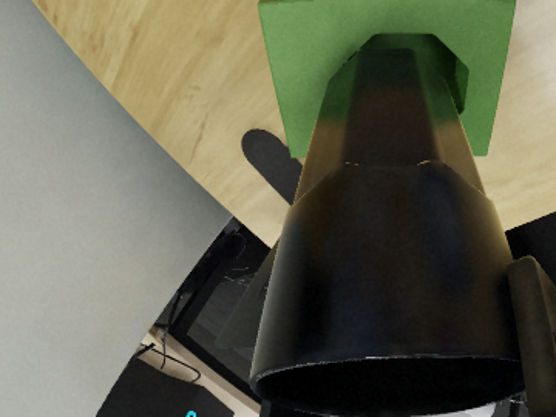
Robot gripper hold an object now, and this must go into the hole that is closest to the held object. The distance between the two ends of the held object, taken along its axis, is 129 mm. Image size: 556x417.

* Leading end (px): (386, 97)
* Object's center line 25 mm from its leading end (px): (387, 131)
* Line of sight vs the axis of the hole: 33°
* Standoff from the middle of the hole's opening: 4.5 mm
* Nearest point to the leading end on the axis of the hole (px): (403, 95)
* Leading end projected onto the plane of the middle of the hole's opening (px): (386, 91)
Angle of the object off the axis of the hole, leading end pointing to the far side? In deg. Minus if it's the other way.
-1
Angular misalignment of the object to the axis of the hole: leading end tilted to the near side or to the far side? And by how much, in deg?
1° to the near side
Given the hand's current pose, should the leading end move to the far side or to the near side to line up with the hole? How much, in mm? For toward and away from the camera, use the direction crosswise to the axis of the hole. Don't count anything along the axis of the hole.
0.9 mm to the near side
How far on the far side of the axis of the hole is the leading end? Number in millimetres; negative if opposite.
0.9
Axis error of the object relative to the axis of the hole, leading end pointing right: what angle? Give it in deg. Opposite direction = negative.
-2
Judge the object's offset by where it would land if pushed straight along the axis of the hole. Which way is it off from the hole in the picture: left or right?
Left
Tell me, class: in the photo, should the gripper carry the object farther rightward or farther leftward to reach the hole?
It should carry it farther rightward.
